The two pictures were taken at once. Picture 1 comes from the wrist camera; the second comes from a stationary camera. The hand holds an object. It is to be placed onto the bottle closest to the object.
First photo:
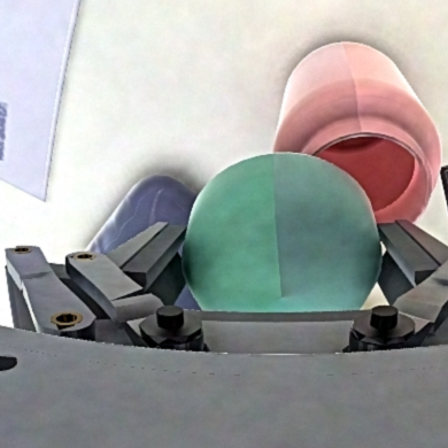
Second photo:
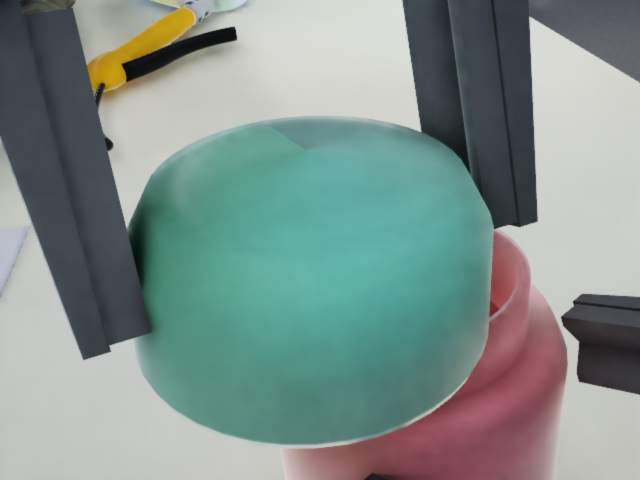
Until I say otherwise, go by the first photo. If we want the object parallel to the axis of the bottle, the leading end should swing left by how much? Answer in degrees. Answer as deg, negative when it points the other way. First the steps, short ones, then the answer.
Leading end at [281, 229]
30 mm back along its center line: [281, 277]
If it were straight, that would be at [275, 277]
The difference has a component of 6.7 px right
At about 2.87 px/mm, that's 6.7 / 2.87 = 2.3 mm
Its tail end leans asin(2.3 / 30) = 4° that way, so its leading end points left
So: -4

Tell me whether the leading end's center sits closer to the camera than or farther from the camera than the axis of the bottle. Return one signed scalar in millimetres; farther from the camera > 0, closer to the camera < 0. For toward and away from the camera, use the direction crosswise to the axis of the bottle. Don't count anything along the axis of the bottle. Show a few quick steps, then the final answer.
The first photo: leading end at [281, 229], bottle at [362, 192]
The second photo: leading end at [313, 324], bottle at [412, 272]
Let g be the gap along the axis, d the offset away from the first photo's camera, and s the offset to the right in the first photo
s ≈ -32.7 mm
In the first photo it looks 9.4 mm out along the axis: 0.5 g + 0.85 d + 0.15 s = 9.4
In the second photo it looks -10.5 mm out along the axis: 0.8 g - 0.51 d + 0.32 s = -10.5
Solving: g = 7.8 mm, d = 12.3 mm
So: 12.3
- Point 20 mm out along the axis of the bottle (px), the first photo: [367, 219]
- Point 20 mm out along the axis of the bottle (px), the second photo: [409, 202]
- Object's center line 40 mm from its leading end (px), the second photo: [306, 154]
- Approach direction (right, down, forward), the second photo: [0.09, 0.82, 0.56]
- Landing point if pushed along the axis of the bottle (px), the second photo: [316, 351]
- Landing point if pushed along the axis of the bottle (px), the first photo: [283, 219]
